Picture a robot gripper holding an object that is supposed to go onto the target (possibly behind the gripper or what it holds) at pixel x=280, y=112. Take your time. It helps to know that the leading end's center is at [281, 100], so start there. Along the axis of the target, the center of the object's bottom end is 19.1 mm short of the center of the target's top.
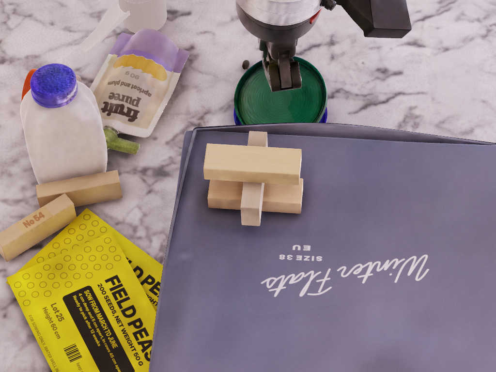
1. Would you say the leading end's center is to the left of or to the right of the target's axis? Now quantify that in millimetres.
right, 1 mm

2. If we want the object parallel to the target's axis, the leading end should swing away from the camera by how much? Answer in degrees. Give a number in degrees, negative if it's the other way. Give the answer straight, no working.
-14

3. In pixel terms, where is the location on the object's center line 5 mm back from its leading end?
[280, 97]

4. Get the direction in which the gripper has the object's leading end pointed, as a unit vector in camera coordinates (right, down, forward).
[0.25, 0.33, 0.91]

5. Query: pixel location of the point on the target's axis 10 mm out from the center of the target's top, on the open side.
[280, 106]

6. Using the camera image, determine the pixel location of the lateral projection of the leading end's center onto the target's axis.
[280, 100]

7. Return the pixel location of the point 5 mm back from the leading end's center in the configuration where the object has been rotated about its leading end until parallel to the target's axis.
[281, 96]
